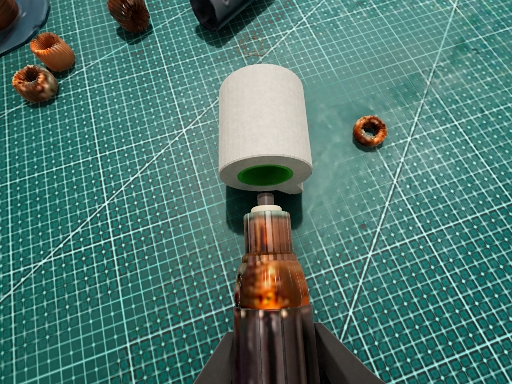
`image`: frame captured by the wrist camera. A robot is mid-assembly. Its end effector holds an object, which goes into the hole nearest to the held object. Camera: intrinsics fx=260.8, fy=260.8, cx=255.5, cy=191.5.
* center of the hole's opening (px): x=265, y=176
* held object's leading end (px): x=265, y=194
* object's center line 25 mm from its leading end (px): x=268, y=254
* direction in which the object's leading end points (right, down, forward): [-0.05, -0.96, 0.29]
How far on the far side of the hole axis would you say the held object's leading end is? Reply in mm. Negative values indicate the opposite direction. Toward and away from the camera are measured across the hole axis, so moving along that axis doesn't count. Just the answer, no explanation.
3.0
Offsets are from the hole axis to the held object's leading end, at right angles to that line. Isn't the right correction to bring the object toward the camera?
Yes
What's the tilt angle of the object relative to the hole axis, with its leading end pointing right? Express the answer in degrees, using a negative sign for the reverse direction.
0
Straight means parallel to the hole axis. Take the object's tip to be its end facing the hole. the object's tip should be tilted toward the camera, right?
no
